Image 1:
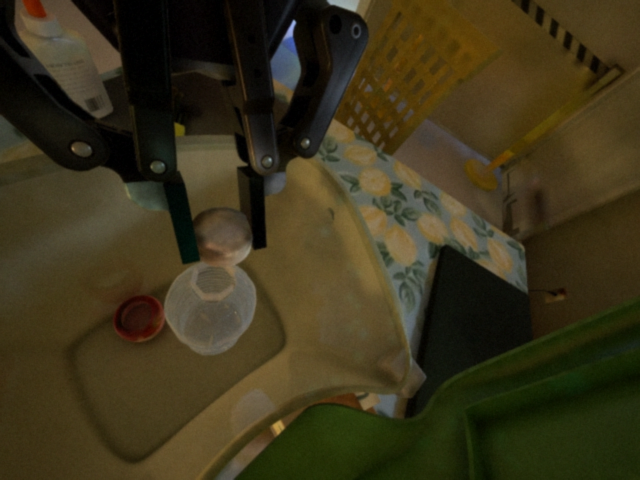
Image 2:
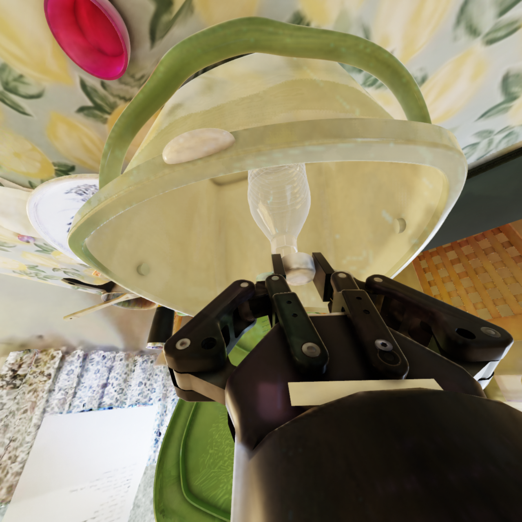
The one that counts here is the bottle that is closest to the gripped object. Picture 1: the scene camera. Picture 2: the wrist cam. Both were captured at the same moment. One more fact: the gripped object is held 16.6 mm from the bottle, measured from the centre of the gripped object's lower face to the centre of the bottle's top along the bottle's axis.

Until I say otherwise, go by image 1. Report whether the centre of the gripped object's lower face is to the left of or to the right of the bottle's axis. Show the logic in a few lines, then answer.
Leading end at (222, 243), bottle at (214, 276)
Gap along the axis ≈ 16.6 mm
Pushed straight on, it lands at (222, 256)
Its miss has a component of 7.7 px right
Scale that way ≈ 1.93 px/mm
Offset = 7.7 / 1.93 = 4.0 mm
Final answer: Right
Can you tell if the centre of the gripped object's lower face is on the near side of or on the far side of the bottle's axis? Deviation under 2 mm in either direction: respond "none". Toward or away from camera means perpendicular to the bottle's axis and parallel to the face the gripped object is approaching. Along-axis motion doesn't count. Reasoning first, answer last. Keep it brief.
Image 1: leading end at (222, 243), bottle at (214, 276)
Image 2: leading end at (295, 262), bottle at (284, 251)
Let g be the gap along the axis, d the offset away from image 1's camera, and s the offset to the right in image 1
s ≈ 4.0 mm
In image 1 it looks 16.5 mm out along the axis: 0.32 g + 0.95 d - 0.04 s = 16.5
In image 2 it looks 9.1 mm out along the axis: 0.85 g - 0.49 d + 0.19 s = 9.1
Solving: g = 16.7 mm, d = 11.9 mm
Final answer: Far side
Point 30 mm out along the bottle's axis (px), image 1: (213, 254)
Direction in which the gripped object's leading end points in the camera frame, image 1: [-0.31, 0.53, 0.79]
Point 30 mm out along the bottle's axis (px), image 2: (287, 283)
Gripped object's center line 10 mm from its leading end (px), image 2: (297, 272)
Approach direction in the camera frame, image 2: [-0.03, -0.87, 0.49]
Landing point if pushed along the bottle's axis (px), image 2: (293, 244)
